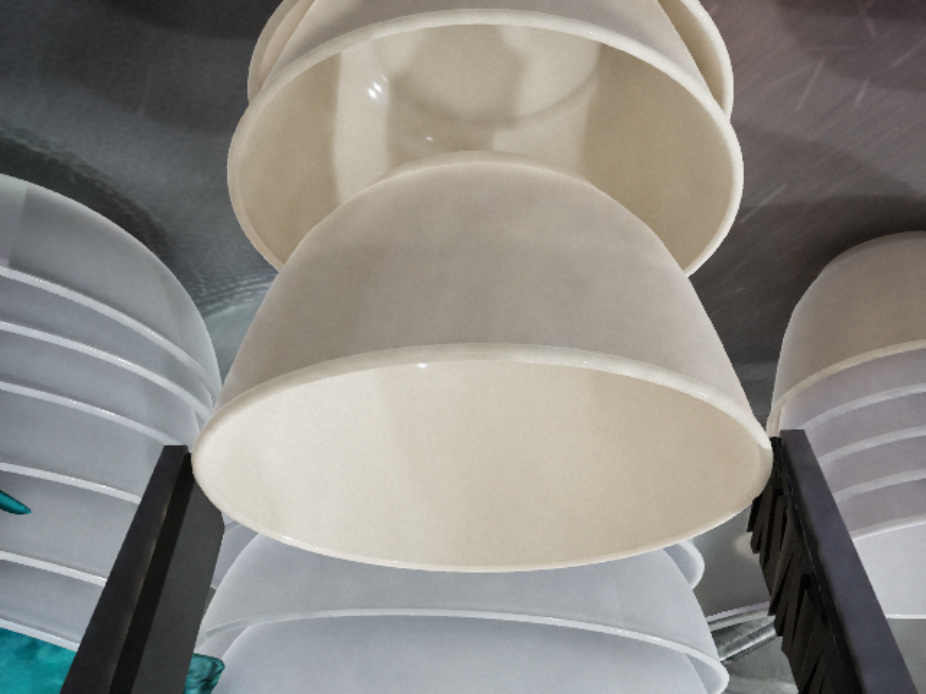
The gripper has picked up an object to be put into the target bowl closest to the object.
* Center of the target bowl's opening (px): (483, 210)
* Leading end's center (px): (479, 237)
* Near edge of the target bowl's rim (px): (487, 24)
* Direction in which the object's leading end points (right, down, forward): [0.00, -0.88, 0.48]
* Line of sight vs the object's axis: 55°
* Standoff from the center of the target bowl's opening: 1.9 mm
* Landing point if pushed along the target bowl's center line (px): (480, 229)
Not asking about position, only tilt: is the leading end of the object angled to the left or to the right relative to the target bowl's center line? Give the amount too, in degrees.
1° left
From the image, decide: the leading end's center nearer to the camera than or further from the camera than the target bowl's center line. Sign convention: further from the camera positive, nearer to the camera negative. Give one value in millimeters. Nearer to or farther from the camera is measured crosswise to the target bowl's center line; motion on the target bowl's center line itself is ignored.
5.6
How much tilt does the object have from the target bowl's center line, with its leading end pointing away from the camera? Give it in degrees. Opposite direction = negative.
-1
